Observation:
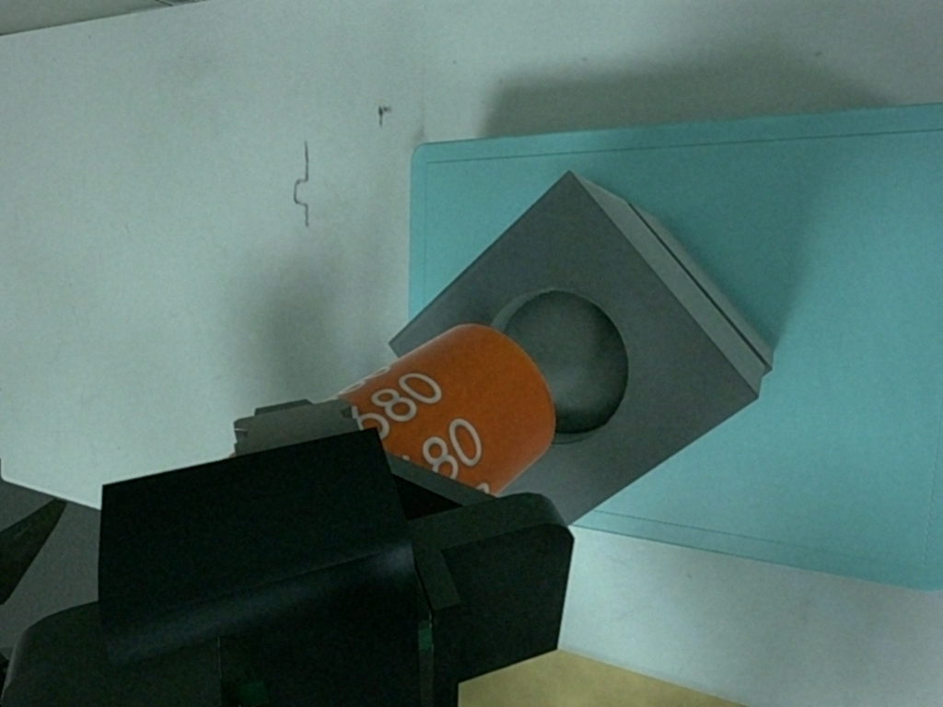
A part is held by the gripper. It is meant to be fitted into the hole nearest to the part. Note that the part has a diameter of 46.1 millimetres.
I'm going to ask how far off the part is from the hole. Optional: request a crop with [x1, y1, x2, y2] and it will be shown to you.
[300, 230, 670, 600]
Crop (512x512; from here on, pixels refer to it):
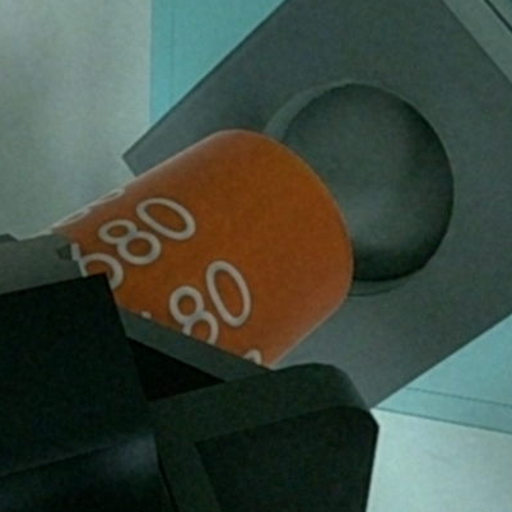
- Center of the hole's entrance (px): (346, 189)
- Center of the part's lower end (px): (265, 227)
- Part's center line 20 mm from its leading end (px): (202, 271)
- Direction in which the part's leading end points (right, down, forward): [0.65, -0.40, 0.64]
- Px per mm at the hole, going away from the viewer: 4.0
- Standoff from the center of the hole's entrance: 28 mm
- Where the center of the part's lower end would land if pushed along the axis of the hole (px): (310, 210)
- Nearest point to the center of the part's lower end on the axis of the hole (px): (305, 204)
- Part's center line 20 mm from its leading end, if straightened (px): (224, 242)

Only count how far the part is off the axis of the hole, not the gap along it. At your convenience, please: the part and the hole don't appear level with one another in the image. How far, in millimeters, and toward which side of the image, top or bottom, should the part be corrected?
Toward the top, 2 mm

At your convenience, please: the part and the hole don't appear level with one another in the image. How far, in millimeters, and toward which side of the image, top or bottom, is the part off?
Toward the bottom, 2 mm

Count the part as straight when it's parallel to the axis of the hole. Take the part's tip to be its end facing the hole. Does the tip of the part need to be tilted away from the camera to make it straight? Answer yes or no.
yes

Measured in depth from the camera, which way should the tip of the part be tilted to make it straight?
Away from the camera

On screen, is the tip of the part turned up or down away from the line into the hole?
up

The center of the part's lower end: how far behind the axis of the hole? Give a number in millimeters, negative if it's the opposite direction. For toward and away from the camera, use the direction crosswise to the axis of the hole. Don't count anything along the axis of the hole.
11

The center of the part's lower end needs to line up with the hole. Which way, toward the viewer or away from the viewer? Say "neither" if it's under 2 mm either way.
Toward
